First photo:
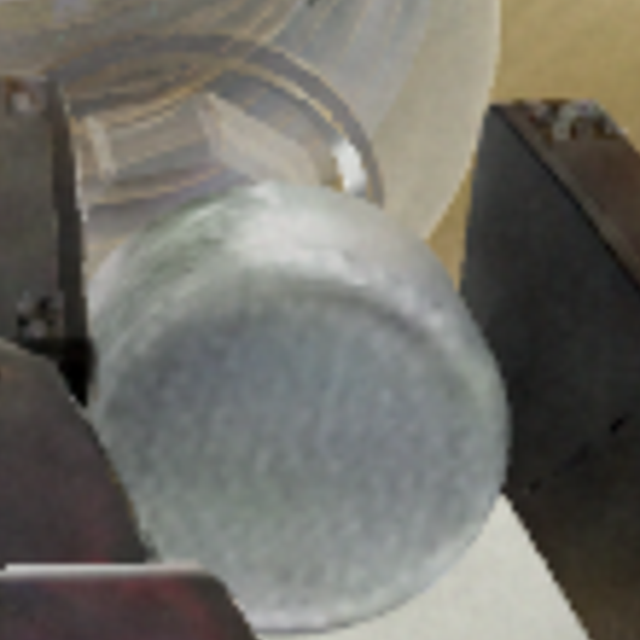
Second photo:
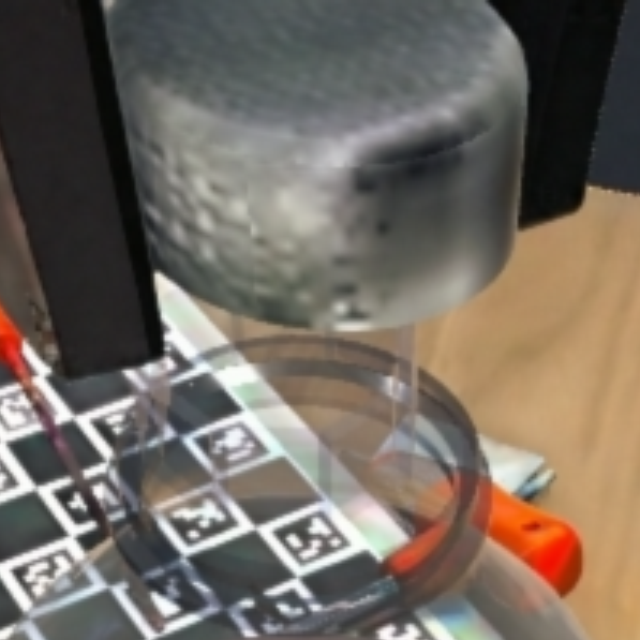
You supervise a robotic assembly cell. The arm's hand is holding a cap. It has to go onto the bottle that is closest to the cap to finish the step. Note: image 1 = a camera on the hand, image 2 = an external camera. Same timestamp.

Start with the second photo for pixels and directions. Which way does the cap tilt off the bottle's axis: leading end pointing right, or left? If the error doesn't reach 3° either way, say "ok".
ok
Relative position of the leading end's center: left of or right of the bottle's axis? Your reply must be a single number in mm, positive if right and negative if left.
3.3
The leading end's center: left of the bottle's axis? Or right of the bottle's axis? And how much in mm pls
right, 3.3 mm
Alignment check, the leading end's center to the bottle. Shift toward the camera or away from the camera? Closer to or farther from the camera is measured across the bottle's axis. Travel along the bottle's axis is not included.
toward
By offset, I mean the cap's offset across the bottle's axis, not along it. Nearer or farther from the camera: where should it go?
nearer
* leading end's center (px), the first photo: [265, 371]
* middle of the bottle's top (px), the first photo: [185, 286]
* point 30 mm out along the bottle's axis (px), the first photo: [262, 546]
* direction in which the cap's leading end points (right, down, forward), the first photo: [-0.03, -0.38, 0.93]
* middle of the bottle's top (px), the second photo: [275, 347]
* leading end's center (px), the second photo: [320, 206]
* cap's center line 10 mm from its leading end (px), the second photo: [323, 56]
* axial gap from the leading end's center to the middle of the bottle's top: 10.2 mm
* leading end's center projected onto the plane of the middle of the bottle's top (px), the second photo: [321, 335]
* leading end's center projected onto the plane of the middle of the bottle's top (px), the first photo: [239, 292]
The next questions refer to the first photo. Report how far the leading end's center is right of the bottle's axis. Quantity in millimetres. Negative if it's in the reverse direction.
3.2
